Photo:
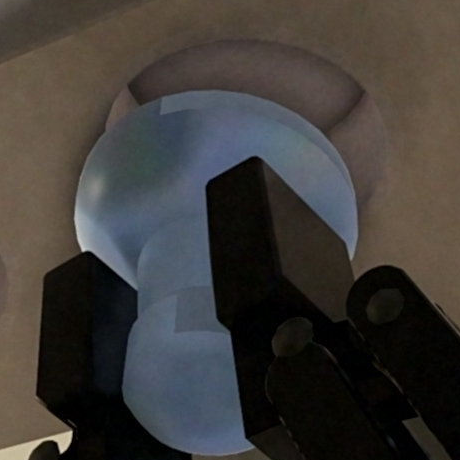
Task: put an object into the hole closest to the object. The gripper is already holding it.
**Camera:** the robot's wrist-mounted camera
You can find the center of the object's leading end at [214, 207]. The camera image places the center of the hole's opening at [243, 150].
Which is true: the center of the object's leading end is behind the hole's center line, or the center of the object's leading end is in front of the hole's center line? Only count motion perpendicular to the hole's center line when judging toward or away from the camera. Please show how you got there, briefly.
Leading end at [214, 207], hole at [243, 150]
Gap along the axis ≈ 4.7 mm
Pushed straight in, it lands at [215, 181]
Its miss has a component of 32.5 px away from the viewer
Scale that way ≈ 5.78 px/mm
Offset = 32.5 / 5.78 = 5.6 mm
Final answer: Behind

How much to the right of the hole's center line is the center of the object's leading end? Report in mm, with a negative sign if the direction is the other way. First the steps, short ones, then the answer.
Leading end at [214, 207], hole at [243, 150]
Gap along the axis ≈ 4.7 mm
Pushed straight in, it lands at [215, 181]
Its miss has a component of 27.0 px to the left
Scale that way ≈ 7.78 px/mm
Offset = 27.0 / 7.78 = 3.5 mm
Final answer: -3.5

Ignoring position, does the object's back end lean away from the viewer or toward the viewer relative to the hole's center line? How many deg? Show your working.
If it were straight, the object would be seen about 44° from end-on
It's seen about 37° from end-on
Its back end leans 44 - 37 = 7° toward the viewer, so its leading end points away from the viewer
Final answer: 7° toward
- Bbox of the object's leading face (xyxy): [78, 90, 355, 312]
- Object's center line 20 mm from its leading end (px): [209, 315]
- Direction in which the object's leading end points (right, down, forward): [0.14, -0.45, 0.88]
